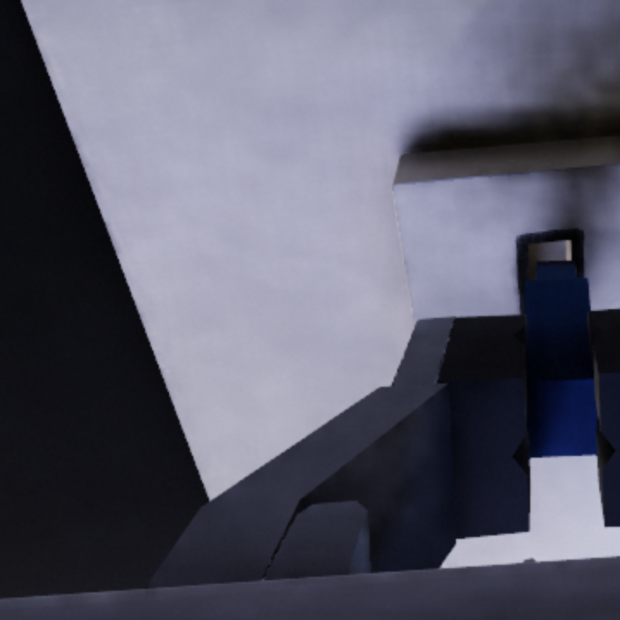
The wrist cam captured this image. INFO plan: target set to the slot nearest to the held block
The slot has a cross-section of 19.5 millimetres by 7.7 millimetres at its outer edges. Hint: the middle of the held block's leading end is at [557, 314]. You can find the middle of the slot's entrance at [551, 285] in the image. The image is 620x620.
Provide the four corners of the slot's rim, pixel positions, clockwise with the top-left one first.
[527, 243], [571, 239], [574, 323], [532, 328]
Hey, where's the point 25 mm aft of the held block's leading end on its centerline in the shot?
[561, 411]
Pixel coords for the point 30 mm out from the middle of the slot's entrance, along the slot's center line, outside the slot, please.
[573, 454]
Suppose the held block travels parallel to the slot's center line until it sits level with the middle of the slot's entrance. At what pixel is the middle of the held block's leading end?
[552, 284]
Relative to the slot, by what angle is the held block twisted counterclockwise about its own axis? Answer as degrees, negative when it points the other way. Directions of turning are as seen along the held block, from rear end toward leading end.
-1.7
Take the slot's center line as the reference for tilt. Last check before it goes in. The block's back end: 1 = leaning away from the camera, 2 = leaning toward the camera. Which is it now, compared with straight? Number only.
2
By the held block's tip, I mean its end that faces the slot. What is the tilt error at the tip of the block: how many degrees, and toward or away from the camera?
20.4° away from the camera
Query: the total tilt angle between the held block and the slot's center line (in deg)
20.6°
